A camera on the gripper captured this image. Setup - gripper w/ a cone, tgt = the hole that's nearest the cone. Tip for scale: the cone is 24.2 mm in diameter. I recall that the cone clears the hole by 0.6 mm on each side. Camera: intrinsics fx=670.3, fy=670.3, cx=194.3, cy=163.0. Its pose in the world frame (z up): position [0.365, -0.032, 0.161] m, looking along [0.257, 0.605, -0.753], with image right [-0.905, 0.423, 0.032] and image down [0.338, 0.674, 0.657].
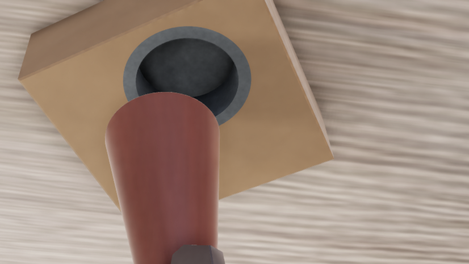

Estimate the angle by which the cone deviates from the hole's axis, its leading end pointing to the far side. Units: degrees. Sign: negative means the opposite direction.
-1
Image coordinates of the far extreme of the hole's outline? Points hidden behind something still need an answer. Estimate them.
(187, 123)
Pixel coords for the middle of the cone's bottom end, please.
(162, 137)
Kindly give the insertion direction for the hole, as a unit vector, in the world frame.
[0.00, 0.00, -1.00]
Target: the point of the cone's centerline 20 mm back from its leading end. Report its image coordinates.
(168, 205)
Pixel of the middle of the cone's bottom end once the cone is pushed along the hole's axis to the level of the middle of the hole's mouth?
(163, 66)
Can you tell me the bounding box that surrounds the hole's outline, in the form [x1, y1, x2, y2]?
[135, 38, 238, 123]
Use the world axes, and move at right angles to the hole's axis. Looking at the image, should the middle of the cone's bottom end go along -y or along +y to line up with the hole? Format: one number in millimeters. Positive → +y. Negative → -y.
7.1
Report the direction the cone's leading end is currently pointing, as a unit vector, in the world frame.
[0.05, -0.05, -1.00]
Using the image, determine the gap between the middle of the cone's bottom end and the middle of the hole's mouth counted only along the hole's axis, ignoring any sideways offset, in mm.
27.5
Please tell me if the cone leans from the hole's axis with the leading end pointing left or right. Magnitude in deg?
4 degrees left
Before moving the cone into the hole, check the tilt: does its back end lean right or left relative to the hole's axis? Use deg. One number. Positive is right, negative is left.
4
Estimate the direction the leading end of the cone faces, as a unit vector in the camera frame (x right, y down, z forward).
[-0.10, -0.67, 0.73]
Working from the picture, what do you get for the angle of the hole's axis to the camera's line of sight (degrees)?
34
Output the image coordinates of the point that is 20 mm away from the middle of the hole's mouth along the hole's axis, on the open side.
(189, 133)
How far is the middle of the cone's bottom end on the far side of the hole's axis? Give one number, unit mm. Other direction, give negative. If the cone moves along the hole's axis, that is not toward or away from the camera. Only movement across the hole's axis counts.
-5.0
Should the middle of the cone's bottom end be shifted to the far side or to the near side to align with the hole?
Far side
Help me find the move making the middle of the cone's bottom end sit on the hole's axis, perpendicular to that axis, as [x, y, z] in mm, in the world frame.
[-3.1, 7.1, 0.0]
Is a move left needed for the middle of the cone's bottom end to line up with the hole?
No
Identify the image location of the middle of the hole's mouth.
(187, 83)
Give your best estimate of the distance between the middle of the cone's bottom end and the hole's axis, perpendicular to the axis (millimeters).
7.7
